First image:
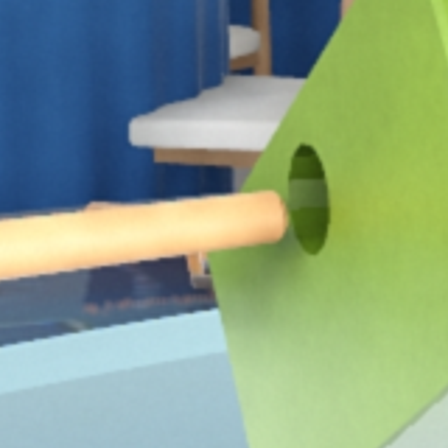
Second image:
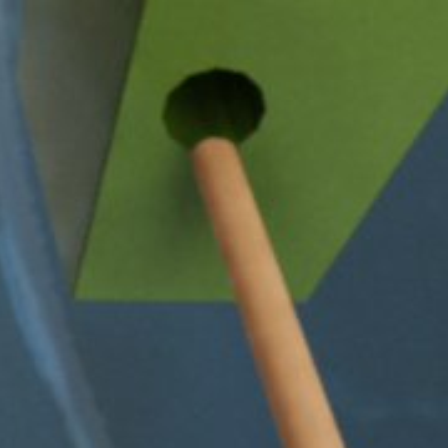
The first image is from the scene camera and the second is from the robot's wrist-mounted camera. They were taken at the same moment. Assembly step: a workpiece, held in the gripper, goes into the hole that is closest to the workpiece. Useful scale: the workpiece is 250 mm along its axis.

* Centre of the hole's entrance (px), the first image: (308,199)
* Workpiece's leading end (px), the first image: (281,215)
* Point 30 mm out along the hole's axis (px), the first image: (12,225)
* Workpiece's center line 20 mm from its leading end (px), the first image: (89,239)
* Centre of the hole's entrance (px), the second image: (214,113)
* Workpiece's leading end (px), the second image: (211,149)
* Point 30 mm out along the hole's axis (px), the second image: (294,355)
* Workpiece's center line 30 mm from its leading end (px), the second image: (293,390)
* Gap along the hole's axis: 2 mm
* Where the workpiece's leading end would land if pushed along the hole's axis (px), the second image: (206,136)
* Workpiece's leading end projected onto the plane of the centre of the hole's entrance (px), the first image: (299,213)
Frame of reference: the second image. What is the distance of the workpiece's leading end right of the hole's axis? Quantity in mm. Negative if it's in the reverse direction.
-2
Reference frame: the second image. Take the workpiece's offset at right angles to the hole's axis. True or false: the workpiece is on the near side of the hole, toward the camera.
False
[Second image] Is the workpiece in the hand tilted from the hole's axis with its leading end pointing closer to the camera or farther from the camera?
Closer
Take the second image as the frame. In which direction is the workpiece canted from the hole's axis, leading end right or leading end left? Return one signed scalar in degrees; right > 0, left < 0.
-1
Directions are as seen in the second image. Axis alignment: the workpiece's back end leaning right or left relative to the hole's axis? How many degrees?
Right, 1°
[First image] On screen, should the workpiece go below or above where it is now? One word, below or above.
above
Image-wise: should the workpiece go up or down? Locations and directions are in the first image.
Up
